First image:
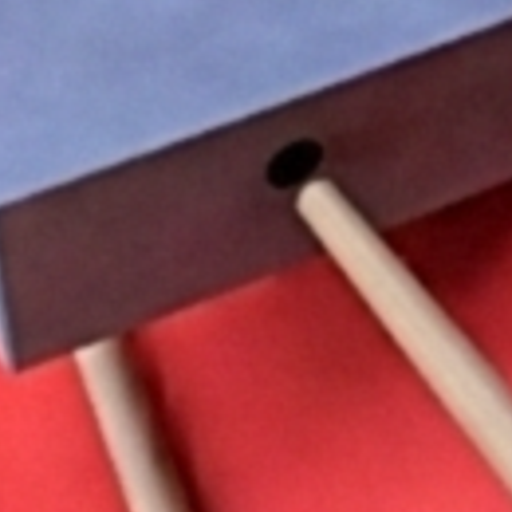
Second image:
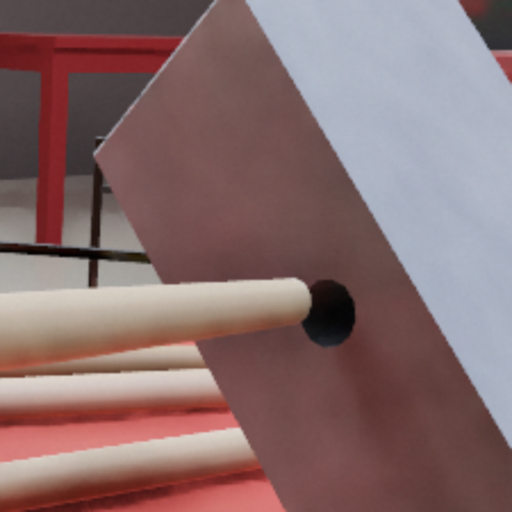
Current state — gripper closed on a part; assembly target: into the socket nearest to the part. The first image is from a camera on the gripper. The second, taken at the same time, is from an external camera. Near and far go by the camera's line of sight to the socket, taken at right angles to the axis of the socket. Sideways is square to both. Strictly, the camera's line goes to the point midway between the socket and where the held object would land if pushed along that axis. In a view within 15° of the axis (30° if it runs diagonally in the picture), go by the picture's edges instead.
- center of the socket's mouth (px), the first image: [294, 163]
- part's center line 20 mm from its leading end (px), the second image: [154, 316]
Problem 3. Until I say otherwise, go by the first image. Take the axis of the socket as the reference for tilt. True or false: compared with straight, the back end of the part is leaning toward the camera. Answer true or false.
true
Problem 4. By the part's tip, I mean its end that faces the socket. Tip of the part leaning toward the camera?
No
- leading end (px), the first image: [313, 194]
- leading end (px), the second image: [294, 301]
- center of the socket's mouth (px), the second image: [327, 313]
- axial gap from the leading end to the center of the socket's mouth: 6 mm
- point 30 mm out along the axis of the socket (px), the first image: [446, 378]
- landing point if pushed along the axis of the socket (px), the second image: [334, 294]
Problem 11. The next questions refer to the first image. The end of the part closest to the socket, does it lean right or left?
It leans left.
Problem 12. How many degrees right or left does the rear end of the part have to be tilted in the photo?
3° left.
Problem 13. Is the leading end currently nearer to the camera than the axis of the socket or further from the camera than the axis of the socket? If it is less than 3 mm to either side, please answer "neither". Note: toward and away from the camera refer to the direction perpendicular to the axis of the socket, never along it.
neither
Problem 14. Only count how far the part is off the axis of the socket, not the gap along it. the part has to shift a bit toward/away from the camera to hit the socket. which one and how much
away, 2 mm
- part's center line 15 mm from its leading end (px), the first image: [391, 290]
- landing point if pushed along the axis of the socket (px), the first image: [285, 155]
